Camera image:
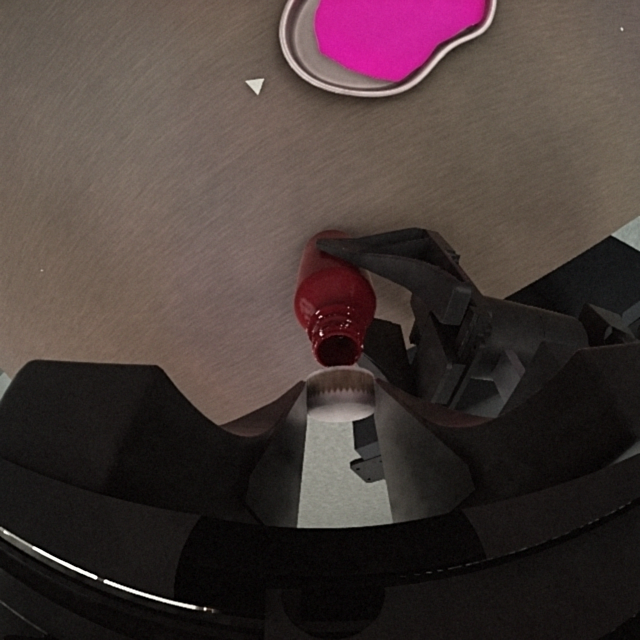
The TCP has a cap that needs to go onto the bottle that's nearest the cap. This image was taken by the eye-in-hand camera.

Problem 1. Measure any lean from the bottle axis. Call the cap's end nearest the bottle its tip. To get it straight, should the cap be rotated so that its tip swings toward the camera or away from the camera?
Away from the camera
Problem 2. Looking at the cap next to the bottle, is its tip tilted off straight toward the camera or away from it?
Its tip is tilted off toward the camera.
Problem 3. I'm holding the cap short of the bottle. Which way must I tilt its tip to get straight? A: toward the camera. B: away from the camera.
B
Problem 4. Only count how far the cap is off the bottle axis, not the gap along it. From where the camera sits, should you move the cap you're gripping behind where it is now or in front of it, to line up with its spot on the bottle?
Behind
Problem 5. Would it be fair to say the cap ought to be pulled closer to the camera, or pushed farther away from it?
pushed
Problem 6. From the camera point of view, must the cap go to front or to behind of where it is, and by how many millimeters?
To behind, 5.2 mm
